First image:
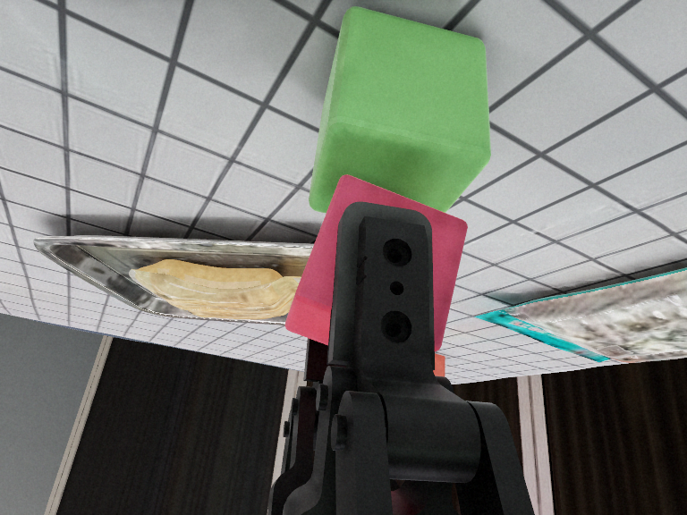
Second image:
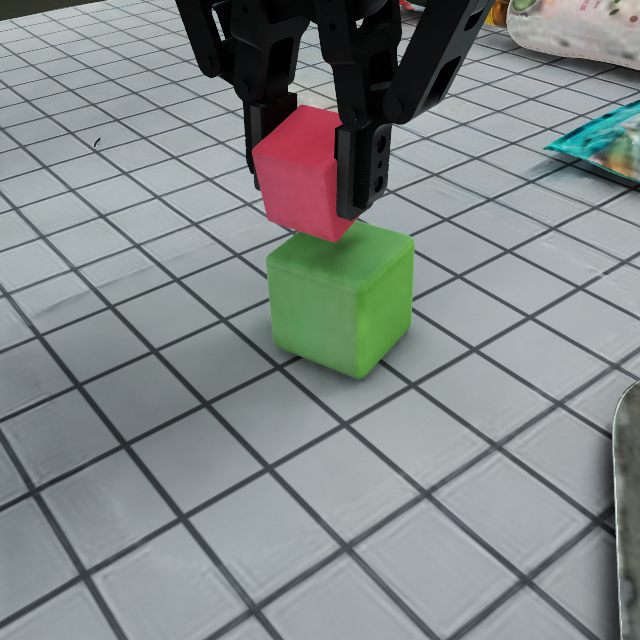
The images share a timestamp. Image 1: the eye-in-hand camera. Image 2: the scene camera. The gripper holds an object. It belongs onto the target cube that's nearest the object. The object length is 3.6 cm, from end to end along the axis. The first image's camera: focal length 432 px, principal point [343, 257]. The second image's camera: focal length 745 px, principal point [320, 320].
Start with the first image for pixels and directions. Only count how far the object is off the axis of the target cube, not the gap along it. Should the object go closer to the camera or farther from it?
Farther
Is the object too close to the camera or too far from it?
Too close
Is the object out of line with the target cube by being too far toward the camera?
Yes
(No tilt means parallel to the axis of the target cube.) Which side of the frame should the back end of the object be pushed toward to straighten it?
Right
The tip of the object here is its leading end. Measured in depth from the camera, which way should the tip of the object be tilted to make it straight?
Toward the camera
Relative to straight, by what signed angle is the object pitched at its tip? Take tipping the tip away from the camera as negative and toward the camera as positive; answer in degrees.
-2°
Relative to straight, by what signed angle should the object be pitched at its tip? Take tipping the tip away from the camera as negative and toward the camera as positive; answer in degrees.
+2°
